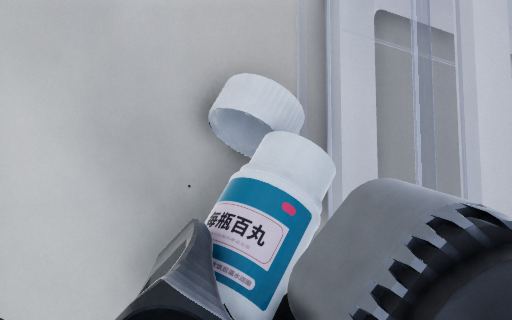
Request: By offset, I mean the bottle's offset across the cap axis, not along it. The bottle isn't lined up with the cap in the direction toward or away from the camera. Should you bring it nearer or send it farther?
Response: Farther
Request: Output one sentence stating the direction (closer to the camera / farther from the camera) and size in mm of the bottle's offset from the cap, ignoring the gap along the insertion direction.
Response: The bottle is 10 mm closer to the camera.
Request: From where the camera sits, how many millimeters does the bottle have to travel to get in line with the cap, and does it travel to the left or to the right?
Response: 22 mm, to the left
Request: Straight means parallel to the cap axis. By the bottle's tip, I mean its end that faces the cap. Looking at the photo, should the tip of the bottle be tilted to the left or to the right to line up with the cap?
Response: To the left.
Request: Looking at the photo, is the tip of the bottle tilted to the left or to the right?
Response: To the right.
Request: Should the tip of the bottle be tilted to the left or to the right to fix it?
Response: The tip should be tilted to the left.
